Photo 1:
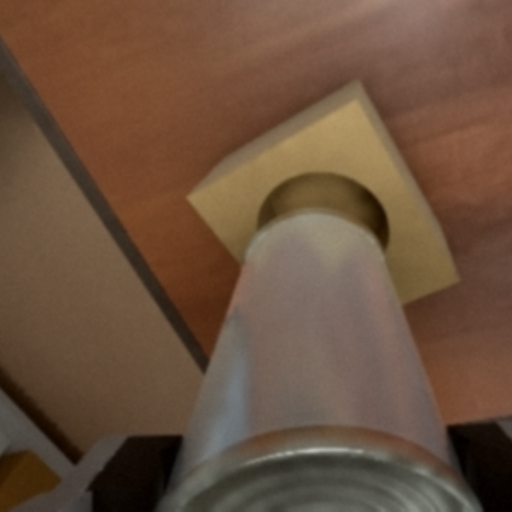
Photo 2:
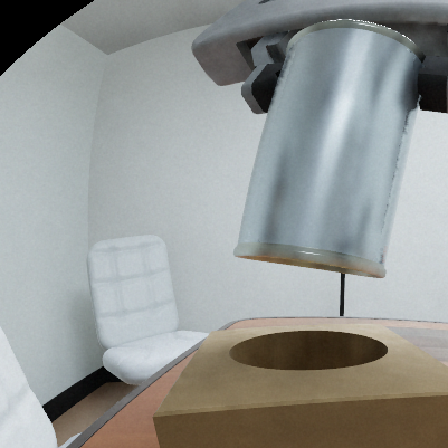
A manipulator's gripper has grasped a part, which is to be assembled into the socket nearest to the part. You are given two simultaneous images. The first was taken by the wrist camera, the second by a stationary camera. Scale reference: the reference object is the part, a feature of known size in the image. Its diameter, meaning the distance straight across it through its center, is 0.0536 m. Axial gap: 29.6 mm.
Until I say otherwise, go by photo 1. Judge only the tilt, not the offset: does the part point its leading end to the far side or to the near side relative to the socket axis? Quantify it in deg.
Far side, 8°
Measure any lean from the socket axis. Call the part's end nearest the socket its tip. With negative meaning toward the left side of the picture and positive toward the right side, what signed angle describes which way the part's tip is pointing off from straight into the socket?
-6°
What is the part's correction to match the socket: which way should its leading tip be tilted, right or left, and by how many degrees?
Right, 6 degrees
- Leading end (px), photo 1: (315, 274)
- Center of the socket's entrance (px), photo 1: (322, 233)
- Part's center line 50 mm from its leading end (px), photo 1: (316, 381)
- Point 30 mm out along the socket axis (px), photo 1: (314, 275)
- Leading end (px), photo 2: (309, 265)
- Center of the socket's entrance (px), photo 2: (308, 346)
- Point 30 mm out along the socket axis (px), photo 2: (308, 264)
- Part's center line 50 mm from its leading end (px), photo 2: (336, 137)
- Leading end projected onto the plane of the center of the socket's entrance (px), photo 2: (308, 345)
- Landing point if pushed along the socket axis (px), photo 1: (322, 233)
